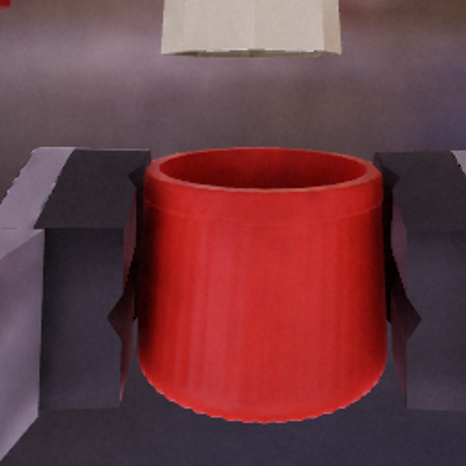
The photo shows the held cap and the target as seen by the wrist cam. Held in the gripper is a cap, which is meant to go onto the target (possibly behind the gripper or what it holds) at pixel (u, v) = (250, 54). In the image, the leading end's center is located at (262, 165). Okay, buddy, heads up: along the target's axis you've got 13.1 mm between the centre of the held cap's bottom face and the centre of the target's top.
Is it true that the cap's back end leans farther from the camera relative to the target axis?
yes

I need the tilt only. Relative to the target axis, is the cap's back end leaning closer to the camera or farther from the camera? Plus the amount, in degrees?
farther, 4 degrees

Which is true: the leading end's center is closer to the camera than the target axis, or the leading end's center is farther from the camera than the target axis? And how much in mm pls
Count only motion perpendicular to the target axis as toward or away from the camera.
Can't tell exactly from this view: somewhere between 8.0 mm closer and 12.0 mm farther. A closer look or another angle would help.

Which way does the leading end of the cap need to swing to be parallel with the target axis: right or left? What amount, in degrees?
left, 1 degree

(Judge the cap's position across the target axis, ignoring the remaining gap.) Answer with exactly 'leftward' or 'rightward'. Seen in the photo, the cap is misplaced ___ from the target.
rightward

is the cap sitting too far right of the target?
yes

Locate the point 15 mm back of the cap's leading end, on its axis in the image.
(262, 314)

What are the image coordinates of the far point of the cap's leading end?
(262, 146)

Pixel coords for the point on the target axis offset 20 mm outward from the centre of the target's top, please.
(249, 230)

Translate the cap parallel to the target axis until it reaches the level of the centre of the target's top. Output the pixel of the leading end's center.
(262, 54)

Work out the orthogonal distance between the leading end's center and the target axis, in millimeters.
1.8 mm
